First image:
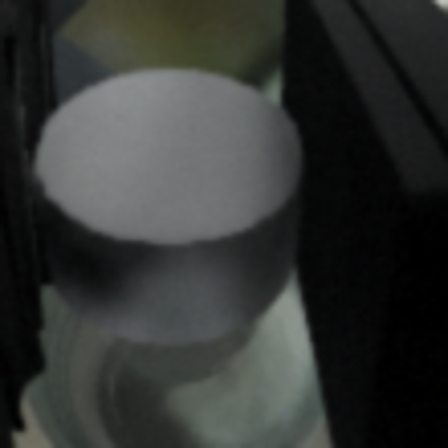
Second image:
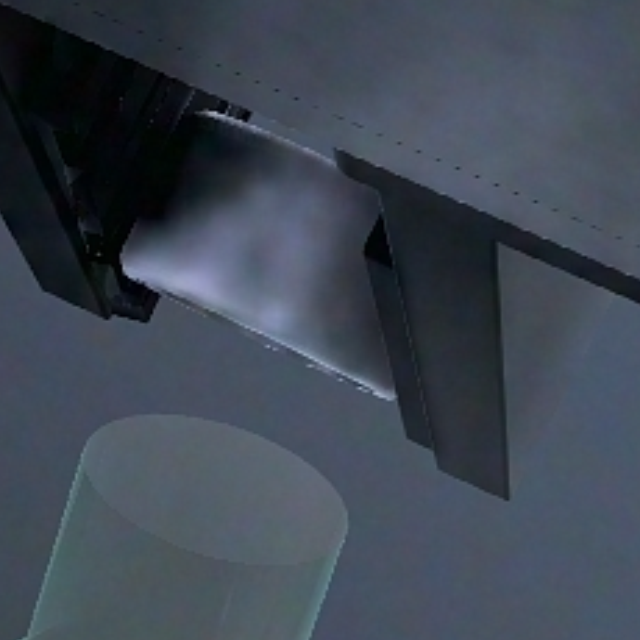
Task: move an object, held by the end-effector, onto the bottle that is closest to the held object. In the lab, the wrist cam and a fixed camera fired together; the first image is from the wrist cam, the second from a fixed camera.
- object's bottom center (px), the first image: [170, 250]
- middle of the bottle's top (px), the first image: [178, 280]
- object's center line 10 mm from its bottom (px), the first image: [169, 176]
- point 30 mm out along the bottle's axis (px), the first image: [175, 204]
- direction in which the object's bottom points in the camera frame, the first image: [0.00, 0.77, 0.64]
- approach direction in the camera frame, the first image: [0.00, 0.36, 0.93]
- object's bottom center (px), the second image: [257, 336]
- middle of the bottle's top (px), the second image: [216, 487]
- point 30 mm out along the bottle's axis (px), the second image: [323, 156]
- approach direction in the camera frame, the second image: [-0.24, 0.84, 0.49]
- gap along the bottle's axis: 13.7 mm
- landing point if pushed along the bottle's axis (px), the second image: [209, 483]
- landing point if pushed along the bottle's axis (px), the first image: [172, 278]

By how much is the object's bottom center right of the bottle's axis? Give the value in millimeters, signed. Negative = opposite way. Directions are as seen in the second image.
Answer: -0.6

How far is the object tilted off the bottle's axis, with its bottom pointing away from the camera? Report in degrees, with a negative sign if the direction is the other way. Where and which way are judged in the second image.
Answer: -27.8

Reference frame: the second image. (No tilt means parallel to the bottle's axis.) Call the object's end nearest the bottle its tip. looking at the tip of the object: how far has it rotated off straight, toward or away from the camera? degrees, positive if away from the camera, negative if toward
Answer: -27.8°
